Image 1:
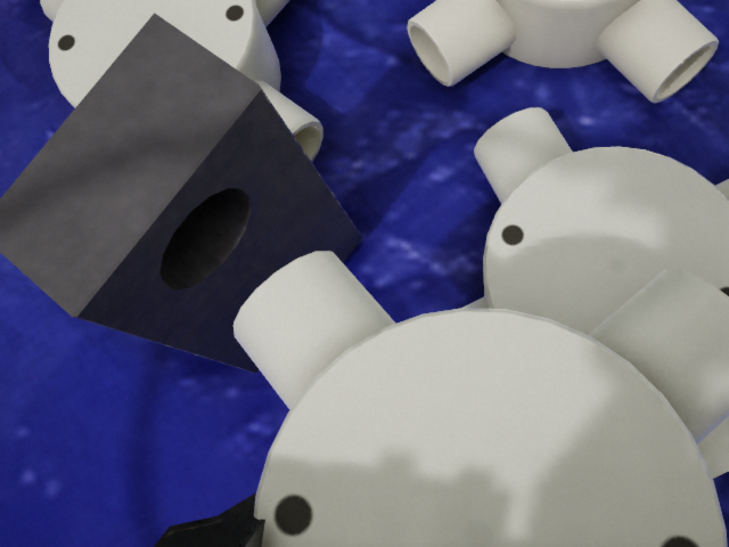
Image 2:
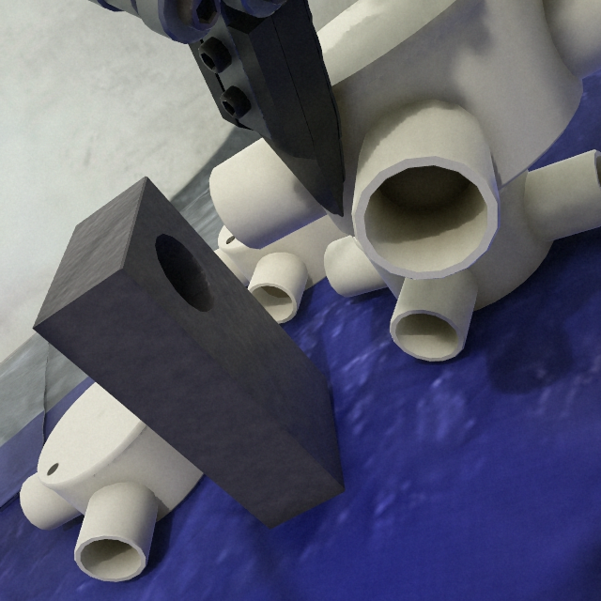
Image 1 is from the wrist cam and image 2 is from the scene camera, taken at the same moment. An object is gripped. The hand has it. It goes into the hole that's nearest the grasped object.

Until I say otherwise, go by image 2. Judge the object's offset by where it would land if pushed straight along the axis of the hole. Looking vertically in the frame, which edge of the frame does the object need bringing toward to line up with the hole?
The bottom edge

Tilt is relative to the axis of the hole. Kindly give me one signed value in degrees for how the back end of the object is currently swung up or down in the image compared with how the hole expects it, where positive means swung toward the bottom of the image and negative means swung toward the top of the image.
+4°

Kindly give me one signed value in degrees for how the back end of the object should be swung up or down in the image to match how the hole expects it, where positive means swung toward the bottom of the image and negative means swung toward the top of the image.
-4°

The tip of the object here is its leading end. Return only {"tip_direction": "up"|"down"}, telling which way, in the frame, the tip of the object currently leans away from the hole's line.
{"tip_direction": "up"}

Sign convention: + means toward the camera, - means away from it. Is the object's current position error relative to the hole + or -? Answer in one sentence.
The error is +.

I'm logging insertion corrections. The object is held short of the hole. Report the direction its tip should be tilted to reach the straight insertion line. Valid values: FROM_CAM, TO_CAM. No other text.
TO_CAM
